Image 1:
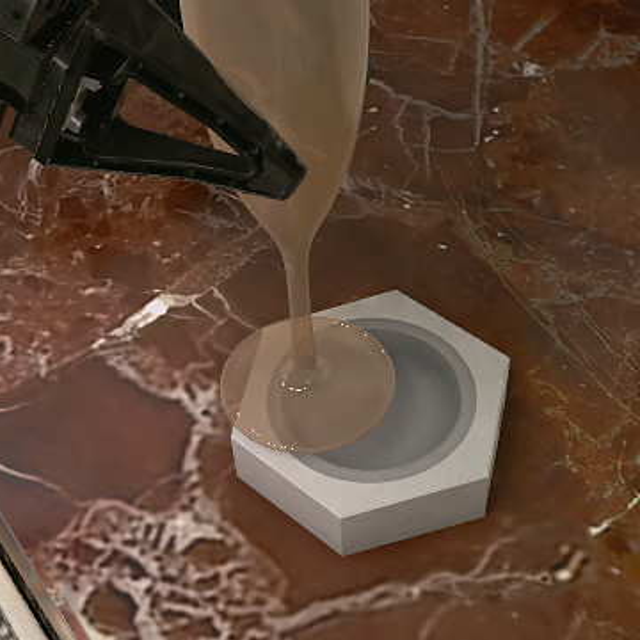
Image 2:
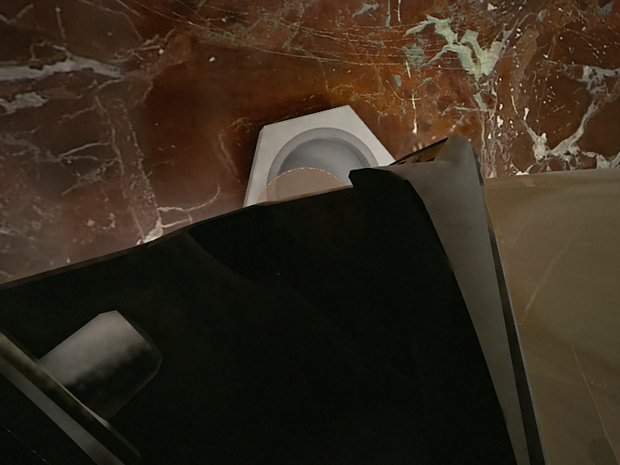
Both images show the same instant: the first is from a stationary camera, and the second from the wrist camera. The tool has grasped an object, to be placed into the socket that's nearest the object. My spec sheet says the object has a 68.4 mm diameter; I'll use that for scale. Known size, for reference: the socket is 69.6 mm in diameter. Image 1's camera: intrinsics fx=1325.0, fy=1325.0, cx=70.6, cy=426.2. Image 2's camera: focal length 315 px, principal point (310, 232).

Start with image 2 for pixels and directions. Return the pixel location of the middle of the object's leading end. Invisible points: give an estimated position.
(306, 221)

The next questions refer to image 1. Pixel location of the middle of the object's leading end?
(306, 384)

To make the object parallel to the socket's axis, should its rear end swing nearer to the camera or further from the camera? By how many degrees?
1 degree nearer

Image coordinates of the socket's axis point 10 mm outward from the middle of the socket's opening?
(369, 381)

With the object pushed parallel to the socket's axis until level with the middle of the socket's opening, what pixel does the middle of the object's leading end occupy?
(307, 393)

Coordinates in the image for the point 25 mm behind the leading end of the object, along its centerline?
(303, 344)

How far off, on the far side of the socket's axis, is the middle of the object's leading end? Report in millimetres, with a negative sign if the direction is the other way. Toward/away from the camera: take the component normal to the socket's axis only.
3.7

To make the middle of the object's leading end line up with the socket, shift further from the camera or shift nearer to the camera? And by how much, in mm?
3.7 mm nearer

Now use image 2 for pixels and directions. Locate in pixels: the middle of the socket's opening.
(327, 190)

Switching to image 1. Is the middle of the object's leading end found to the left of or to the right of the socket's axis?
left

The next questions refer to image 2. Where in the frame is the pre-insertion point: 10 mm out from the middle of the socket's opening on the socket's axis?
(332, 191)

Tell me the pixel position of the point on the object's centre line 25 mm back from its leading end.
(316, 226)

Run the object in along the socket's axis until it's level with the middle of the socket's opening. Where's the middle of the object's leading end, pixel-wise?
(304, 219)

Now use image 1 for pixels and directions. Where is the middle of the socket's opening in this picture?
(369, 396)

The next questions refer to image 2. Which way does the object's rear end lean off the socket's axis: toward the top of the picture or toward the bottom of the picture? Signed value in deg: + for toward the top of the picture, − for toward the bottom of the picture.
0
